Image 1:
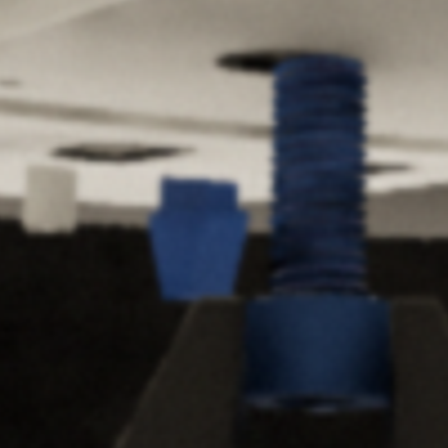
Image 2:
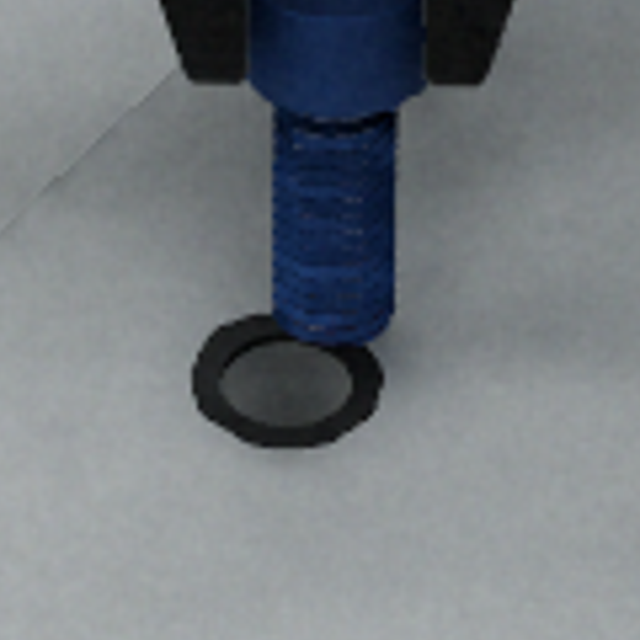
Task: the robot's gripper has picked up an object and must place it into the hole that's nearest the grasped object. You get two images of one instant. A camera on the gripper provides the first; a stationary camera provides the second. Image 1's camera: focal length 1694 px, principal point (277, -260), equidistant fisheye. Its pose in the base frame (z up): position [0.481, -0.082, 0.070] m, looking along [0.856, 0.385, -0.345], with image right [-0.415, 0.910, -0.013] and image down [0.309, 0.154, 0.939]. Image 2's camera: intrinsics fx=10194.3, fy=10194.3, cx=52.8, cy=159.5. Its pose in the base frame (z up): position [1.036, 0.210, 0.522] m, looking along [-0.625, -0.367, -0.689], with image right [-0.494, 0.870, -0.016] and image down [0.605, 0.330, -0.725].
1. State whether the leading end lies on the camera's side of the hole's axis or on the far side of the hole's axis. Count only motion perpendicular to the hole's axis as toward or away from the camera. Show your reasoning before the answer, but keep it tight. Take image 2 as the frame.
Image 2: leading end at (334, 315), hole at (286, 379)
Image 1: leading end at (320, 68), hole at (287, 63)
Let g be the gap along the axis, d the offset away from image 2's camera, and s the offset to the right in image 2
s ≈ 3.1 mm
In image 2 it looks 4.2 mm out along the axis: 0.71 g + 0.7 d = 4.2
In image 1 it looks 0.4 mm out along the axis: 0.99 g - 0.16 d - 0.01 s = 0.4
Solving: g = 1.2 mm, d = 4.8 mm
Final answer: far side

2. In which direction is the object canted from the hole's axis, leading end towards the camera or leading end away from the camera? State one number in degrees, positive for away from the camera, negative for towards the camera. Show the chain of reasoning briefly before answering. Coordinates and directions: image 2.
If it were straight, the object would be seen about 46° from end-on
It's seen about 54° from end-on
Its rear end leans 54 - 46 = 8° away from the camera, so its leading end points towards the camera
Final answer: -8

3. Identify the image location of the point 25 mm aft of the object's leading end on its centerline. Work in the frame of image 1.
(319, 359)

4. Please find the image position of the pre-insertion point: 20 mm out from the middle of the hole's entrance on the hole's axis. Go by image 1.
(284, 289)

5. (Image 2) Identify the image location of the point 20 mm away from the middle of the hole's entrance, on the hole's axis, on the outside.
(286, 160)

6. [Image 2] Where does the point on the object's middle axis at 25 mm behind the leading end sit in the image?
(339, 6)

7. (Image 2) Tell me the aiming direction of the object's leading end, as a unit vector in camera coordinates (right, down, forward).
[0.00, 0.81, 0.58]

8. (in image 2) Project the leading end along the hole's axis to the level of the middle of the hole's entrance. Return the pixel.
(334, 328)

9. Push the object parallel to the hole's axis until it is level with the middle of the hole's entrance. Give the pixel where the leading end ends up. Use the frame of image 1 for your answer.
(320, 54)

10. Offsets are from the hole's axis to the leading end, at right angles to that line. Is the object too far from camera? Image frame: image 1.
No

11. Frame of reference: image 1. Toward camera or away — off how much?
5.0 mm toward the camera.
